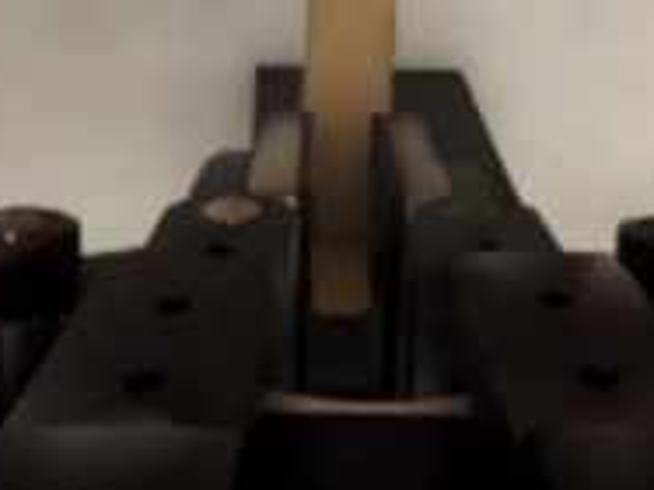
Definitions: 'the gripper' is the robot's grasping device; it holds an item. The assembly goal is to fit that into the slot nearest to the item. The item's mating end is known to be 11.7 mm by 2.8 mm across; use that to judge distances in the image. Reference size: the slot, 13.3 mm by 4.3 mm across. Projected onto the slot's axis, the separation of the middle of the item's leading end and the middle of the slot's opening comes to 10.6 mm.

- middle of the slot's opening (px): [356, 400]
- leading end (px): [338, 312]
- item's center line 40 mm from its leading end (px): [351, 43]
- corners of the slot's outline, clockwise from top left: [308, 389], [402, 389], [406, 411], [309, 411]
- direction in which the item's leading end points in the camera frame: [-0.04, 0.95, 0.29]
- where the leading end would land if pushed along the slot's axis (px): [334, 376]
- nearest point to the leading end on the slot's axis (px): [361, 335]

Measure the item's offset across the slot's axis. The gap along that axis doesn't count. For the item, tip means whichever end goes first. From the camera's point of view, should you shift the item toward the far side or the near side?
The near side

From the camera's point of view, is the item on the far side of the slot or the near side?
The far side

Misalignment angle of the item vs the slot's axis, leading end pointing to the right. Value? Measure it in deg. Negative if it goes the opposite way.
1

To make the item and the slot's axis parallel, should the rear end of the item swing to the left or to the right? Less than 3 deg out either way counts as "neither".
neither

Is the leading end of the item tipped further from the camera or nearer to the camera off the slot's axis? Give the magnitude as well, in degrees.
nearer, 1 deg
